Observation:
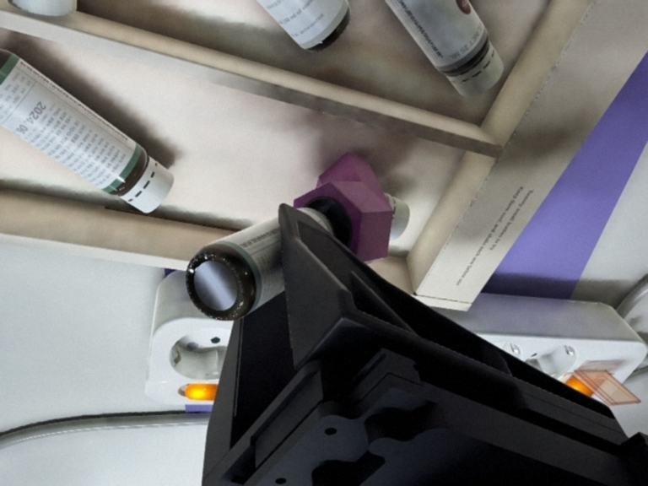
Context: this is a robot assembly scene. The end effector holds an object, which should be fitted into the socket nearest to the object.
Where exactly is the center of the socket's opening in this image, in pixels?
(323, 230)
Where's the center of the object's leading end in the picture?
(317, 232)
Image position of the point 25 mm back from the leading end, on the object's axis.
(287, 247)
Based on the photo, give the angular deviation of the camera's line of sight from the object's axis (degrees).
29
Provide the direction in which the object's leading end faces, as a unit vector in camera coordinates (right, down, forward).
[0.42, -0.24, 0.88]
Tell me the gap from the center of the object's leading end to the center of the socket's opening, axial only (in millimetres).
4
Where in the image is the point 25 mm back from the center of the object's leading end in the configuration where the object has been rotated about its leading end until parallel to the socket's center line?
(276, 236)
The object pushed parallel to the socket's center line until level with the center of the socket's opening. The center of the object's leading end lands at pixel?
(322, 231)
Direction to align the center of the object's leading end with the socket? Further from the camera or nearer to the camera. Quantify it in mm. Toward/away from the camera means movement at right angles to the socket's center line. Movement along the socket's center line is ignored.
0 mm
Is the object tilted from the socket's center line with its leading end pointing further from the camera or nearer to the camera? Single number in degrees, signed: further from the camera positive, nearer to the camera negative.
10
